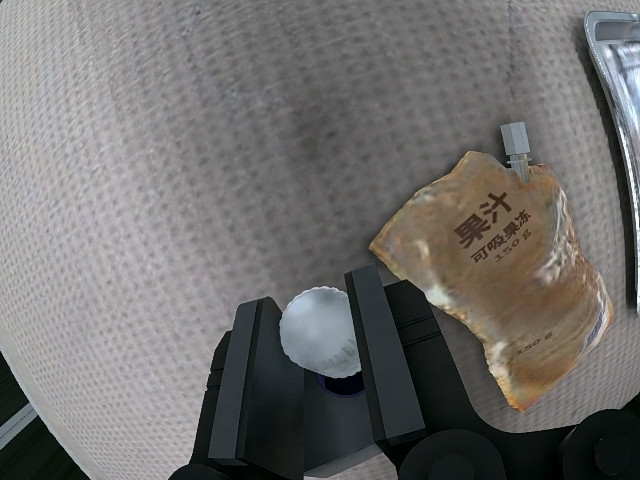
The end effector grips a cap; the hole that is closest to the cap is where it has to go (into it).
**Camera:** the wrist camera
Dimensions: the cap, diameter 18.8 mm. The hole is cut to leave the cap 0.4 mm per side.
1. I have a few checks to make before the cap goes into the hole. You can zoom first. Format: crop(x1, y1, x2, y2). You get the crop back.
crop(270, 270, 430, 430)
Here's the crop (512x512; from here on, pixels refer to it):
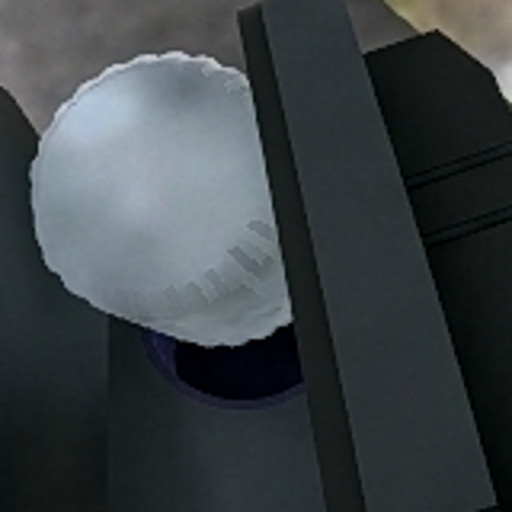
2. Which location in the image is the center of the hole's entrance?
(247, 306)
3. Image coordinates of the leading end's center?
(225, 238)
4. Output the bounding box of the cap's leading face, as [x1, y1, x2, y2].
[121, 133, 336, 347]
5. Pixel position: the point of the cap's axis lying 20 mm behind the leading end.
(149, 176)
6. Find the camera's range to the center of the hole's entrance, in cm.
9.7 cm
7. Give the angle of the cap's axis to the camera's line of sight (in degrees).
19°
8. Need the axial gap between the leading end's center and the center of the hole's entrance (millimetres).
15.3 mm
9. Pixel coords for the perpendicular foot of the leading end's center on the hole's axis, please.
(221, 239)
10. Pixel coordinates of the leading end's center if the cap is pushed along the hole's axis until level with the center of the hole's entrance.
(250, 304)
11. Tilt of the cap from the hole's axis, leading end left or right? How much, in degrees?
right, 9°
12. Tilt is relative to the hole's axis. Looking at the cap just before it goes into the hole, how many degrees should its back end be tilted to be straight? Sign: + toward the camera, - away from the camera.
-11°
